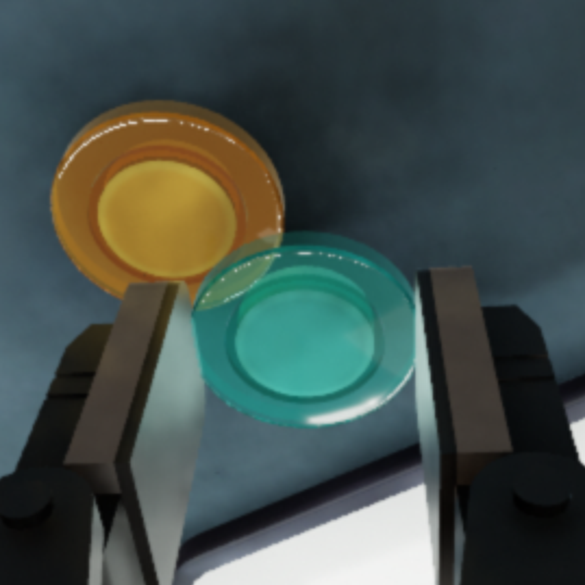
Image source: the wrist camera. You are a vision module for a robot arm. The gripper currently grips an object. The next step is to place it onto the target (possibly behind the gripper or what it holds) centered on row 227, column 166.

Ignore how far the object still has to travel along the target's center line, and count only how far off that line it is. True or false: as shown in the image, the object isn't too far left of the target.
True
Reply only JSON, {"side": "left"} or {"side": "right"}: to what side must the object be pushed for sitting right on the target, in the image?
{"side": "left"}
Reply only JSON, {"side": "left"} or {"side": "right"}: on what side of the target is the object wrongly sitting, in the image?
{"side": "right"}
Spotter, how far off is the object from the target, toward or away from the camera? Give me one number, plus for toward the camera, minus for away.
-9.4 mm
